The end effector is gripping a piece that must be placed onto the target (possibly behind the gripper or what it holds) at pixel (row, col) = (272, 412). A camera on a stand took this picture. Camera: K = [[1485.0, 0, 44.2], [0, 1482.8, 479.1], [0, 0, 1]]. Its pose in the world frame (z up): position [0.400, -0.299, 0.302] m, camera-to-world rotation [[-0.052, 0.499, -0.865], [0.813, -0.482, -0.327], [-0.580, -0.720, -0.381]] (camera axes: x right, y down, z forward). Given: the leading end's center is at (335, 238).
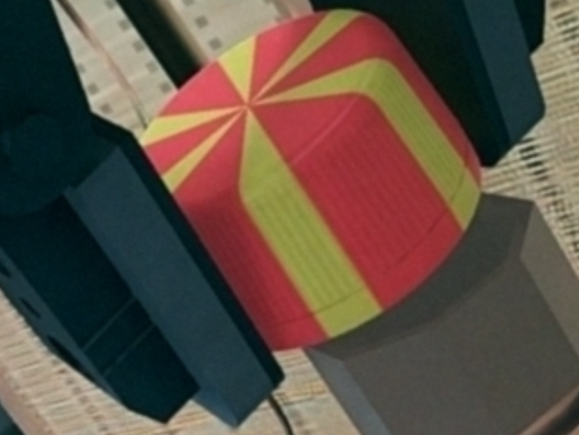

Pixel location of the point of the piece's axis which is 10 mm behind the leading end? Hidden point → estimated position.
(288, 167)
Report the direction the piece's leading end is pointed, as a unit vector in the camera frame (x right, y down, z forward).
[0.57, 0.62, 0.54]
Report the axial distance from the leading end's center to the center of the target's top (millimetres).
5.1
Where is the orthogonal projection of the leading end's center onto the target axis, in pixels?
(387, 232)
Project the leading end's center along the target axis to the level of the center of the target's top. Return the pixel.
(360, 277)
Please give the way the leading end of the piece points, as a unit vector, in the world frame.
[-0.18, -0.01, -0.98]
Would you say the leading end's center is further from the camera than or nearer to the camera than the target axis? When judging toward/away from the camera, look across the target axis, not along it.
Further
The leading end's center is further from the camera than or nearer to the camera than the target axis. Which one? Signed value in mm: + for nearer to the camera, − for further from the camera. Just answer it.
-6.2
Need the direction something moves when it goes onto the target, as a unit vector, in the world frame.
[0.00, 0.00, -1.00]
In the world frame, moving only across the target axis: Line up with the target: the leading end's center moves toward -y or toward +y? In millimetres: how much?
5.0 mm +y
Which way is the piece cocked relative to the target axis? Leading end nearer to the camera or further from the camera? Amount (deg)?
11° further
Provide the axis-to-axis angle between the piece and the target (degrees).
11
